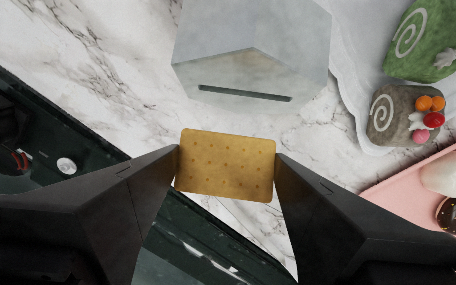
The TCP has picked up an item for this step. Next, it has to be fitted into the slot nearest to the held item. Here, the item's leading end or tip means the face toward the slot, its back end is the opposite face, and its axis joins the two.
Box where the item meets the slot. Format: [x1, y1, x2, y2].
[130, 50, 350, 270]
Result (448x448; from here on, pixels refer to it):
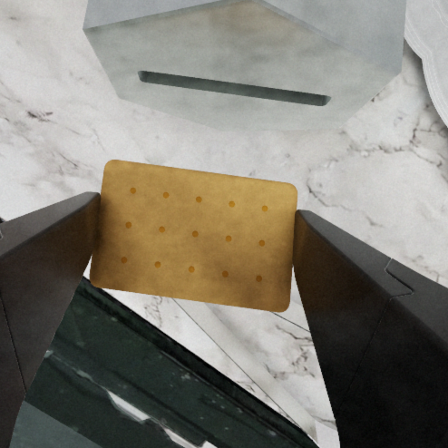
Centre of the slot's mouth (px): (233, 88)
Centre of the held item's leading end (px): (201, 172)
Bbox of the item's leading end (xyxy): [106, 157, 298, 186]
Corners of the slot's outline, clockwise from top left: (136, 69), (333, 96), (324, 106), (140, 81)
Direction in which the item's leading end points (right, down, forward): [0.13, -0.98, 0.13]
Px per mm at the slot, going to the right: 3.2
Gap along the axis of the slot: 27.4 mm
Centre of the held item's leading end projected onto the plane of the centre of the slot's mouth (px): (214, 86)

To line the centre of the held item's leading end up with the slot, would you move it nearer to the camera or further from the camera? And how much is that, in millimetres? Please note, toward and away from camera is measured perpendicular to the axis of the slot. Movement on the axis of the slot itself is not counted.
Nearer, 0.3 mm

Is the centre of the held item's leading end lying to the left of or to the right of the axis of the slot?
Left

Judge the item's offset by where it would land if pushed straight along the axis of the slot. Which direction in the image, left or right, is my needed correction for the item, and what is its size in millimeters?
Right, 5.8 mm

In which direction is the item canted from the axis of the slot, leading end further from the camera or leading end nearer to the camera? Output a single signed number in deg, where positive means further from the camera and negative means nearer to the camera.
-1
